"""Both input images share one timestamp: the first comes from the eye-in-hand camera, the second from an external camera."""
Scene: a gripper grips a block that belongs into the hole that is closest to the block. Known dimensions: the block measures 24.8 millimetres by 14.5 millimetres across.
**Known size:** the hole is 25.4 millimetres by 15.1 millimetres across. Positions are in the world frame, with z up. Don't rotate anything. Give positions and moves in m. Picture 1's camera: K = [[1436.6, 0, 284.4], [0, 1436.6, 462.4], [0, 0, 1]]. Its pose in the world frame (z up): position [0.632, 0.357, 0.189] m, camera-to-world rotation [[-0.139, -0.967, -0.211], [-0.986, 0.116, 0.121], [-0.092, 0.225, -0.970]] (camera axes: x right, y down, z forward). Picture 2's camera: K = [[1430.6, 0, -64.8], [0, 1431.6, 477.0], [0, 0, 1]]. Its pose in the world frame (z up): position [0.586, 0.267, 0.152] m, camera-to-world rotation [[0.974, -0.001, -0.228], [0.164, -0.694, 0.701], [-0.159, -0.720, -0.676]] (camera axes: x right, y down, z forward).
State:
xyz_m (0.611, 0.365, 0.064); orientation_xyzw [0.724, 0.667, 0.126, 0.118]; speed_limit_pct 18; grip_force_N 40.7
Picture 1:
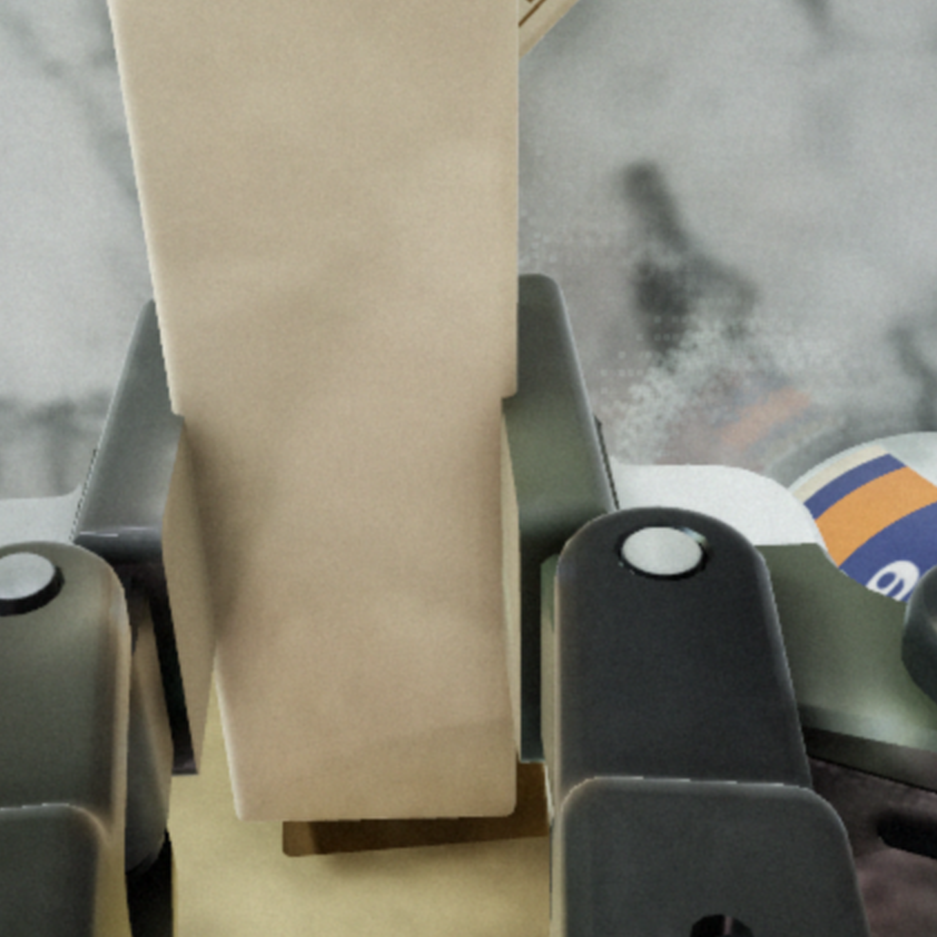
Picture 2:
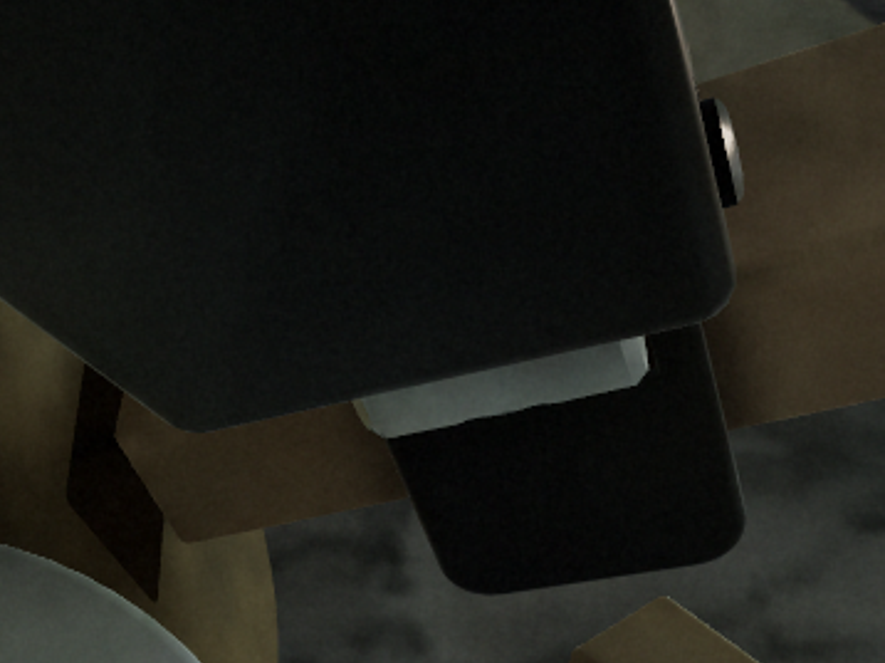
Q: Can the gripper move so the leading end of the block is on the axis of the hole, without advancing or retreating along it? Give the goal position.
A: (0.612, 0.362, 0.062)

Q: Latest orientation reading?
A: [0.724, 0.667, 0.126, 0.118]
